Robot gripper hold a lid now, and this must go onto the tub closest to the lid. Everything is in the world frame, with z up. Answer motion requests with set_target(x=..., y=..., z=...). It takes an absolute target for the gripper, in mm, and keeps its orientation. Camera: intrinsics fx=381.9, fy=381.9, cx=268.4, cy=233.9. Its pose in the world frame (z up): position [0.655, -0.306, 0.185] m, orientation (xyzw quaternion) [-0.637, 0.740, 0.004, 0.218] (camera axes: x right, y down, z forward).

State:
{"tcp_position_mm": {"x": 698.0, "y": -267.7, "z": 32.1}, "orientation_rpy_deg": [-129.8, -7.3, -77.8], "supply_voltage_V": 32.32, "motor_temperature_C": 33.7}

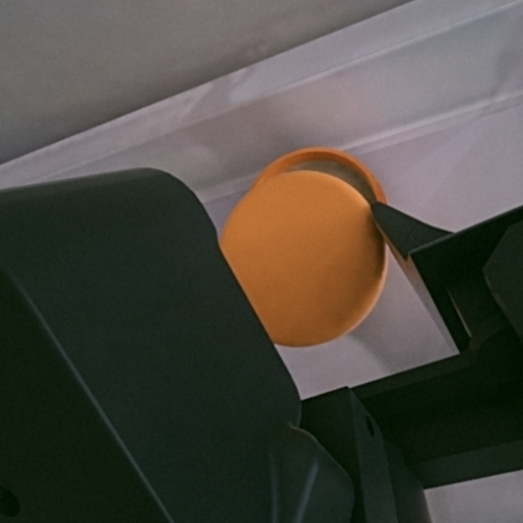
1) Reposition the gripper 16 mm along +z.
set_target(x=698.0, y=-267.7, z=48.1)
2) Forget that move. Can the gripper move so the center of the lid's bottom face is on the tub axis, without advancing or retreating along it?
set_target(x=721.1, y=-272.1, z=32.1)
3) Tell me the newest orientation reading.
[-129.8, -7.3, -77.8]
